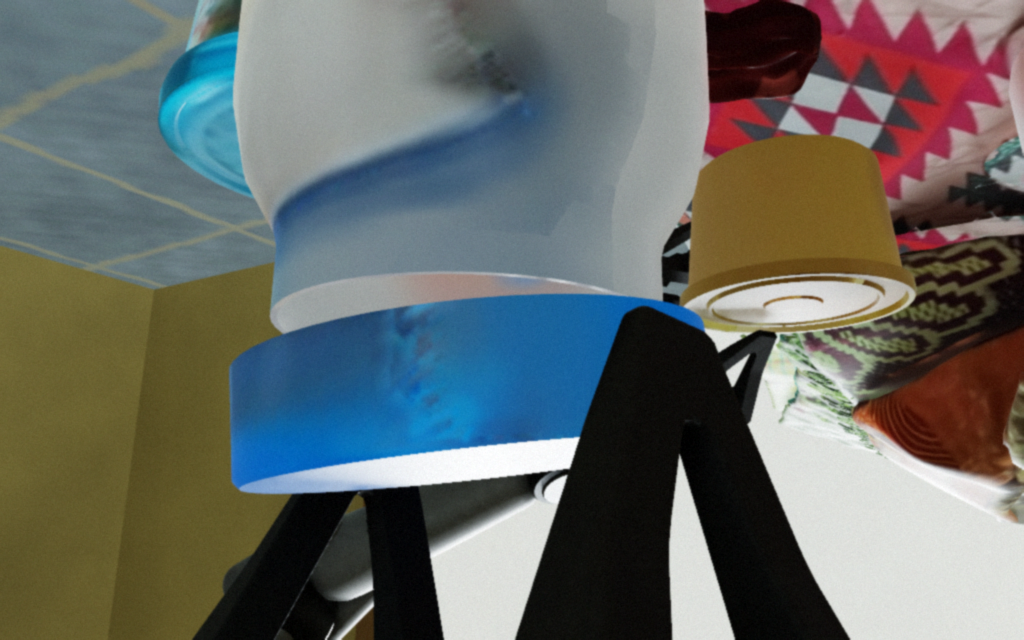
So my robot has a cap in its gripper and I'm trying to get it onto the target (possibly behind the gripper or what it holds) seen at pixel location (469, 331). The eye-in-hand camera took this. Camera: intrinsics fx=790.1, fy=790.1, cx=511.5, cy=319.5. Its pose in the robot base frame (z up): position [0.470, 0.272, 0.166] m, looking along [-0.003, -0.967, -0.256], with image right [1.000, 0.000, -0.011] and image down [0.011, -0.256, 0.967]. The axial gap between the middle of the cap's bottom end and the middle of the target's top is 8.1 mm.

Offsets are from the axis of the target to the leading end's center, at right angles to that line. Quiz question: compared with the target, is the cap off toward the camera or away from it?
Toward it
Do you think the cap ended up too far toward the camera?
Yes
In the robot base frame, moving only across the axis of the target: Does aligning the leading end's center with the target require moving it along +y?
no
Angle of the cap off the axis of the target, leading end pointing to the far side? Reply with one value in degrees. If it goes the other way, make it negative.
0
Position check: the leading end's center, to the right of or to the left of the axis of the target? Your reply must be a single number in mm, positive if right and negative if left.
0.6
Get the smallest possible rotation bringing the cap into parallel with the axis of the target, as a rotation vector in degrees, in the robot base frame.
[-1, -7, 0]
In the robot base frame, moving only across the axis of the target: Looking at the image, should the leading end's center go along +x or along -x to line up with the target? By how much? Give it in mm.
-x, 1.3 mm
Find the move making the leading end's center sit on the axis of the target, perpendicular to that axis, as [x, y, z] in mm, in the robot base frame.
[-1.3, -12.1, 0.0]
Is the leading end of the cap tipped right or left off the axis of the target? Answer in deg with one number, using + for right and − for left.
-7
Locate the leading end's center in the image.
(471, 360)
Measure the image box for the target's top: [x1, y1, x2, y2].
[270, 271, 662, 369]
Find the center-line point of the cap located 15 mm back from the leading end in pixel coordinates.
(480, 449)
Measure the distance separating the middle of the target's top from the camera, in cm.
14.9 cm
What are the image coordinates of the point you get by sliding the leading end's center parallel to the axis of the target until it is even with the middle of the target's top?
(472, 314)
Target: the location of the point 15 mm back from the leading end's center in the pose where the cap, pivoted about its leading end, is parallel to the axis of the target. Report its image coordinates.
(469, 449)
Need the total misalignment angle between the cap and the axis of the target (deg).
7°
